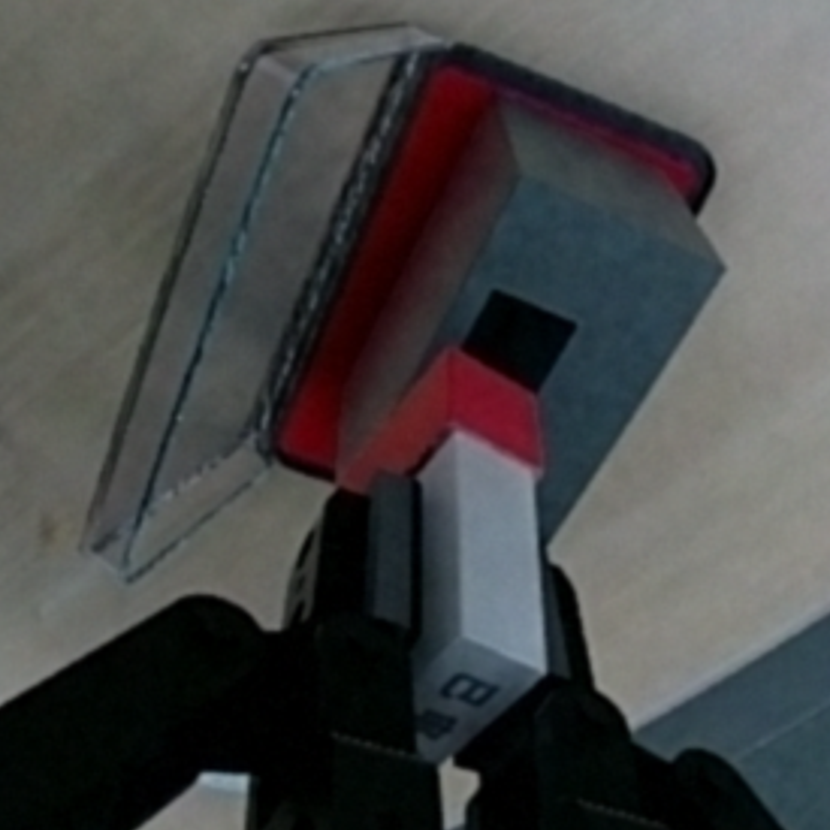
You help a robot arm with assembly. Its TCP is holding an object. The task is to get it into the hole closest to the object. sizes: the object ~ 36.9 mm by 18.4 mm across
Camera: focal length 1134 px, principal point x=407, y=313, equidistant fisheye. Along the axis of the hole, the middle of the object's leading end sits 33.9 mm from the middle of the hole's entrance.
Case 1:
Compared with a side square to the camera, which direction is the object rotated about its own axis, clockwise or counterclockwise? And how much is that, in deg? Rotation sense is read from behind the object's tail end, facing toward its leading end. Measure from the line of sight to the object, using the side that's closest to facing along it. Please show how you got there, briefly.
Across its leading end, its midline runs from x=389, y=418 to x=474, y=464
Square to the camera, that would run from x=381, y=441 to x=484, y=441
So it's rolled about 34° clockwise
Answer: clockwise, 34 degrees

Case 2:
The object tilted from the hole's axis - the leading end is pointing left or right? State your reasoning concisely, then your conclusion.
Leading end at x=432, y=441
50 mm back along its center line: x=431, y=648
If it were straight, that would be at x=444, y=634
The difference has a component of 15.2 px left
At about 7.01 px/mm, that's 15.2 / 7.01 = 2.2 mm
Its tail end leans asin(2.2 / 50) = 3° that way, so its leading end points right
Answer: right

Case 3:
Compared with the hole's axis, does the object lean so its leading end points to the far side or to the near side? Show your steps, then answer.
Leading end at x=432, y=441
50 mm back along its center line: x=431, y=648
If it were straight, that would be at x=444, y=634
The difference has a component of 13.3 px to the far side
At about 5.02 px/mm, that's 13.3 / 5.02 = 2.6 mm
Its tail end leans asin(2.6 / 50) = 3° that way, so its leading end points to the near side
Answer: near side

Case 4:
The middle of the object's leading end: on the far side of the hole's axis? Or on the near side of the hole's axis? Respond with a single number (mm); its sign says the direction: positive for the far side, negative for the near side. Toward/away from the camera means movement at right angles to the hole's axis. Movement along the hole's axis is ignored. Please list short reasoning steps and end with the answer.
Leading end at x=432, y=441, hole at x=493, y=381
Gap along the axis ≈ 33.9 mm
Pushed straight in, it lands at x=426, y=350
Its miss has a component of 38.8 px to the near side
Scale that way ≈ 4.22 px/mm
Offset = 38.8 / 4.22 = 9.2 mm
Answer: -9.2

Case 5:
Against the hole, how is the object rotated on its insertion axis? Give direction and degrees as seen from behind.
Clockwise 8°

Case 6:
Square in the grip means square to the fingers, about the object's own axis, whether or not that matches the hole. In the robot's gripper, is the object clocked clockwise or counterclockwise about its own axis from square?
clockwise
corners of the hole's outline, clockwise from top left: x=493, y=287, x=579, y=324, x=493, y=466, x=411, y=435
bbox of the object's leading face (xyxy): [334, 344, 536, 527]
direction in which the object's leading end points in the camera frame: [0.02, -0.50, 0.86]
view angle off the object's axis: 37 degrees
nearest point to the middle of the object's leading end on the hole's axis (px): x=509, y=475
